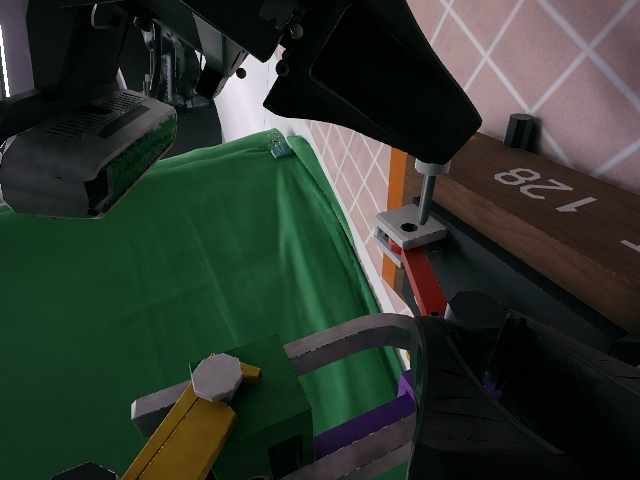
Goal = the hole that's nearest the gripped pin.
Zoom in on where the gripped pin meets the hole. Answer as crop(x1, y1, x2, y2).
crop(360, 150, 480, 270)
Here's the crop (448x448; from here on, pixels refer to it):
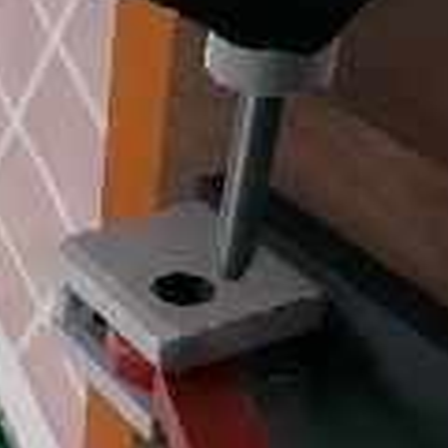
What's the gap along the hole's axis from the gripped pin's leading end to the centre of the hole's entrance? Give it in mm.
7.2 mm
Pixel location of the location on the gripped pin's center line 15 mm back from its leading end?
(250, 165)
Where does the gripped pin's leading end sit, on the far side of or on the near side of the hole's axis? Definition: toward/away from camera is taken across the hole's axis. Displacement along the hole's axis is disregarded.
Near side
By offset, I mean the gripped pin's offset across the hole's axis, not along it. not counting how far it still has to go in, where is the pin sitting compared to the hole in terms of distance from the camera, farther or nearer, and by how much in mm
nearer, 7.1 mm
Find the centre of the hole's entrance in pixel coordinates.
(183, 289)
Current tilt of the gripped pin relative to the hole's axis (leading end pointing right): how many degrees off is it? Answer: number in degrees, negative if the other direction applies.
-2
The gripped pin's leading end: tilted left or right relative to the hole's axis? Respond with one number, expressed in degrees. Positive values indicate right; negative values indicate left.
-2
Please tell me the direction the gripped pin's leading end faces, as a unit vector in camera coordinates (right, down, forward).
[-0.02, 0.86, 0.51]
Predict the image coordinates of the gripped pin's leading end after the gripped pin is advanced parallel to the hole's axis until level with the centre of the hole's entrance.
(223, 325)
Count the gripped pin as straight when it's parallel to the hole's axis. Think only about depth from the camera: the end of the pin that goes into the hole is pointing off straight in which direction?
Toward the camera
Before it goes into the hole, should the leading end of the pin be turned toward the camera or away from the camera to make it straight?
away
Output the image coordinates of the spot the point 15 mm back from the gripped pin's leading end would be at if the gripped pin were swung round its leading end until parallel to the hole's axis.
(245, 170)
